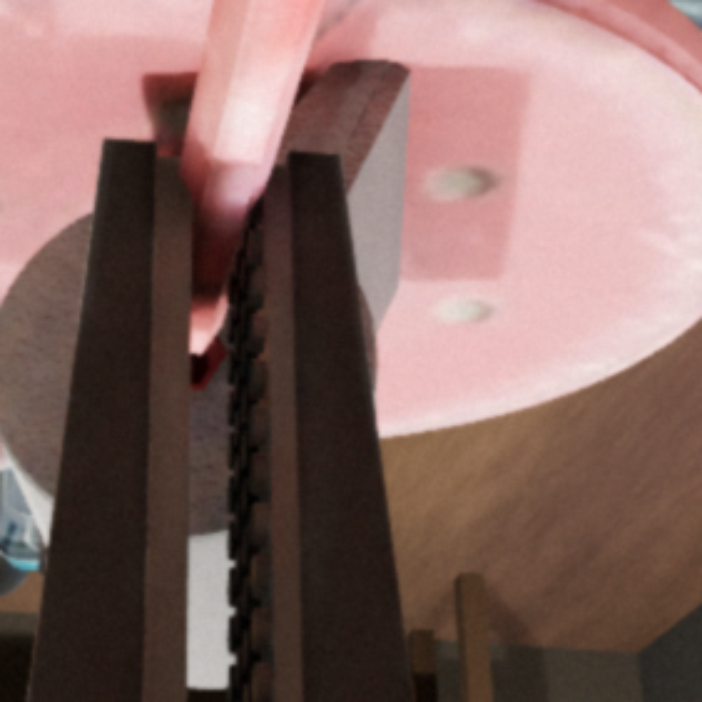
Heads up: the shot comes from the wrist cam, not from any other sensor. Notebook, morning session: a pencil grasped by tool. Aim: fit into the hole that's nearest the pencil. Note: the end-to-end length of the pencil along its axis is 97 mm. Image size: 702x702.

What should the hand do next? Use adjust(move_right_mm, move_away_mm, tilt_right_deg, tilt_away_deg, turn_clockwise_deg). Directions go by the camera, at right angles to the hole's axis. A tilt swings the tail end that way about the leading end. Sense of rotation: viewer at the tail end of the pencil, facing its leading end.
adjust(-1.1, -1.8, -9, 8, 0)
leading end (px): x=184, y=322
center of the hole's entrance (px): x=179, y=352
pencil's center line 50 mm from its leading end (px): x=248, y=81
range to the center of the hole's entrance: 17.0 cm
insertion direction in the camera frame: [0.08, 0.53, 0.84]
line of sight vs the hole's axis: 27 degrees
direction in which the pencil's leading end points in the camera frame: [-0.10, 0.43, 0.90]
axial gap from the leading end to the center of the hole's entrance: 2.7 mm
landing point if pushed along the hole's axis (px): x=187, y=334
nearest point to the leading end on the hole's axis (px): x=177, y=340
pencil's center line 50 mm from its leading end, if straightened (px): x=131, y=18
